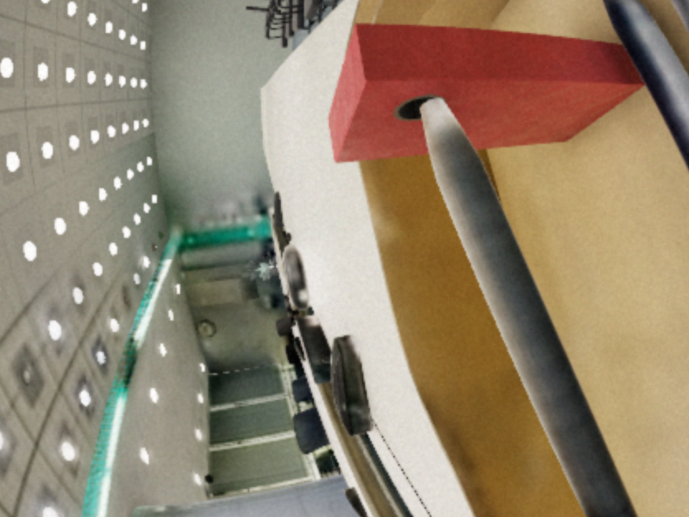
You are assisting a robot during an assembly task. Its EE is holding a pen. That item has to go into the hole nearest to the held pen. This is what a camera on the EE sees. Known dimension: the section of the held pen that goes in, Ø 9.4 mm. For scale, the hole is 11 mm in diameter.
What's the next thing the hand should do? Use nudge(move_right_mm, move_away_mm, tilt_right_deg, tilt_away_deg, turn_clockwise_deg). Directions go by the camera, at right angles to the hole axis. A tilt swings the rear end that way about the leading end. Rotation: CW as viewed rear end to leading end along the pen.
nudge(-2.9, 7.3, -7, 0, 0)
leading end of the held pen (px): (431, 104)
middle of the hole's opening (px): (420, 108)
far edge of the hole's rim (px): (422, 117)
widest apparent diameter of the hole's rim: 44 px
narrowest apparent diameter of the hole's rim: 19 px
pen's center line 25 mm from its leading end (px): (472, 203)
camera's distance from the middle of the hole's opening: 10.7 cm
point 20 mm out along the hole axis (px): (439, 183)
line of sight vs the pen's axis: 65°
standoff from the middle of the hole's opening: 3.3 mm
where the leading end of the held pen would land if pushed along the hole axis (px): (428, 92)
